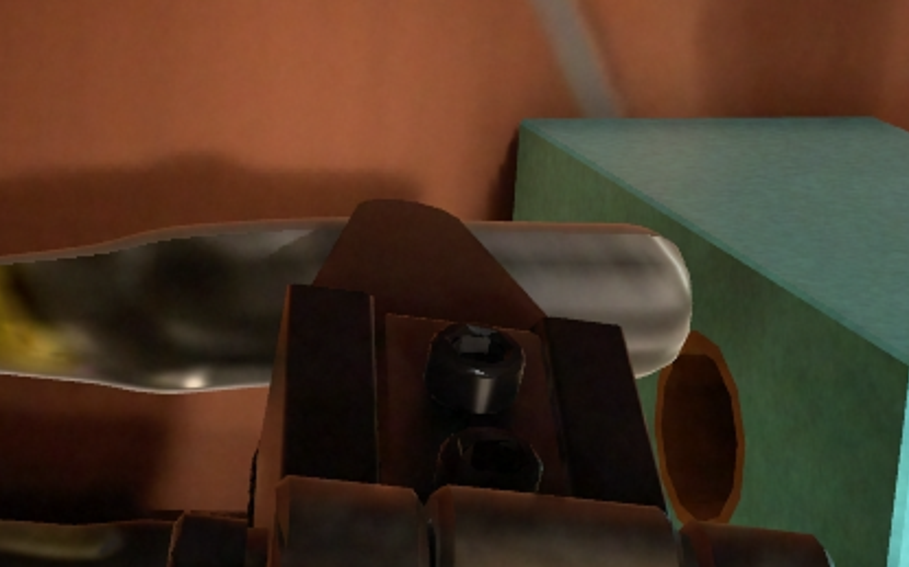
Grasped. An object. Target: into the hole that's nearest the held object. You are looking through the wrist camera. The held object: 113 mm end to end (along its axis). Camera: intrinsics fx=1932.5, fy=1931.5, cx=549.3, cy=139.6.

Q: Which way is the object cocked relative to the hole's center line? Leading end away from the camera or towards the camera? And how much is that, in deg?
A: Away, 1.6°
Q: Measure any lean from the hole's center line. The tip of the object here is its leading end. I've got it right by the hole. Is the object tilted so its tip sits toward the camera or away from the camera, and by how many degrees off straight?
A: Tip away from the camera, 1.6°
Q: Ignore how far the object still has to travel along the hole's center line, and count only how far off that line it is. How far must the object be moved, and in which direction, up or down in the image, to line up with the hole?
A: 11 mm down
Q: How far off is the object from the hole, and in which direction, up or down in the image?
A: 11 mm up
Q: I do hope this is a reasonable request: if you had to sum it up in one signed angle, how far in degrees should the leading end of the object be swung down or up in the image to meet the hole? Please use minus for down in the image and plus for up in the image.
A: +2.8°
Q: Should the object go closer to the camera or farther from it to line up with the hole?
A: Farther
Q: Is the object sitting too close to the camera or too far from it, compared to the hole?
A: Too close
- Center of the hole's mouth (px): x=697, y=434
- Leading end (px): x=671, y=302
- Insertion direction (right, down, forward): [0.93, -0.01, 0.37]
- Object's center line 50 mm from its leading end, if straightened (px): x=41, y=330
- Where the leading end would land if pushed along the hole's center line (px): x=748, y=298
